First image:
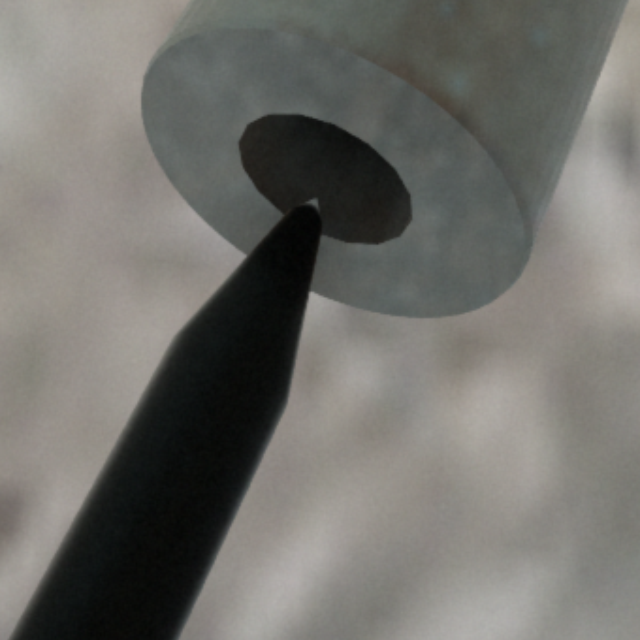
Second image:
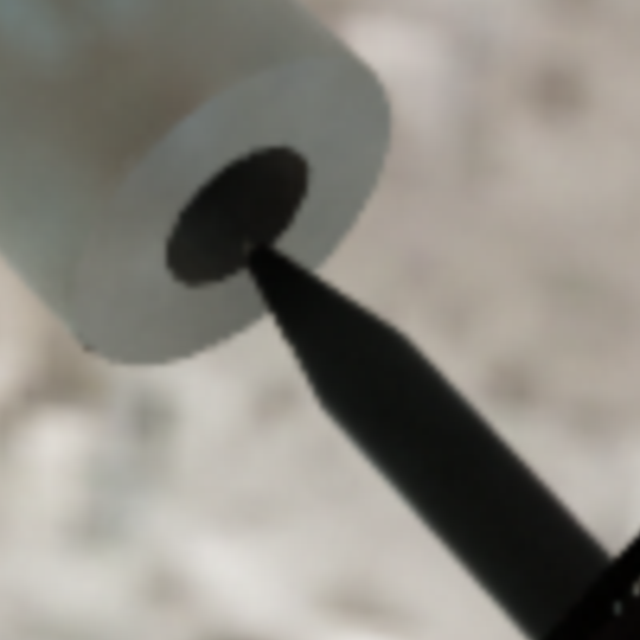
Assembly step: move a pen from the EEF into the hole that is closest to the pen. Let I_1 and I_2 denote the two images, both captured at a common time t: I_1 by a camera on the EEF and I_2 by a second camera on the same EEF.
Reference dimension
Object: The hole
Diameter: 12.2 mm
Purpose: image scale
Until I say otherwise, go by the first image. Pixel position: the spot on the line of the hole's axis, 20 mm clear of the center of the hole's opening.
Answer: [186, 444]
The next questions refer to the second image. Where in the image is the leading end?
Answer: [244, 241]
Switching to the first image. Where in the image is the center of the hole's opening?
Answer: [323, 180]
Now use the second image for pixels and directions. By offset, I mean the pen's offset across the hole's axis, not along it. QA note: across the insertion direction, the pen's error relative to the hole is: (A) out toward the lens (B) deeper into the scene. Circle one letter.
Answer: A
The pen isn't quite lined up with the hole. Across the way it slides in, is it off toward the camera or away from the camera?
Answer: toward
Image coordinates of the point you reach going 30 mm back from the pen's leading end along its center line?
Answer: [517, 540]
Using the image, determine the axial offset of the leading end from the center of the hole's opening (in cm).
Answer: 0.24 cm
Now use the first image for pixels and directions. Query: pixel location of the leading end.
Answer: [316, 197]
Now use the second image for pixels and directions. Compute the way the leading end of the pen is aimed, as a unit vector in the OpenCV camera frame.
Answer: [-0.64, -0.66, 0.39]
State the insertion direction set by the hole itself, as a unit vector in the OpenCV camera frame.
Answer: [-0.68, -0.65, 0.33]
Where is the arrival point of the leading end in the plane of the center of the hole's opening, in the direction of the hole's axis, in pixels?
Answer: [222, 218]
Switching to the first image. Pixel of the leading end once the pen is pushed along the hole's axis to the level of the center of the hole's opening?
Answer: [331, 169]
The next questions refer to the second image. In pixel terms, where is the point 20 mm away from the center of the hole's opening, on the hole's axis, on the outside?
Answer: [424, 406]
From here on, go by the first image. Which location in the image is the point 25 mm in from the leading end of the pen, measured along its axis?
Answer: [140, 547]
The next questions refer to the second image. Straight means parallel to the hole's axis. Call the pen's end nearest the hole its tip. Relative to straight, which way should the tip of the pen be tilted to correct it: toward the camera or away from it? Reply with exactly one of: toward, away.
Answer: toward
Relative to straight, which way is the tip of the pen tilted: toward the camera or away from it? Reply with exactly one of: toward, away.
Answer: away
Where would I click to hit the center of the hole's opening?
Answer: [238, 217]
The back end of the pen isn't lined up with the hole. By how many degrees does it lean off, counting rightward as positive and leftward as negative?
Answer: -2°
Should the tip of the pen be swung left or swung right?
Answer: It should be swung left.
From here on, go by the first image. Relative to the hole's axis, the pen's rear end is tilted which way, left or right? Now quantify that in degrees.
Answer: 0°
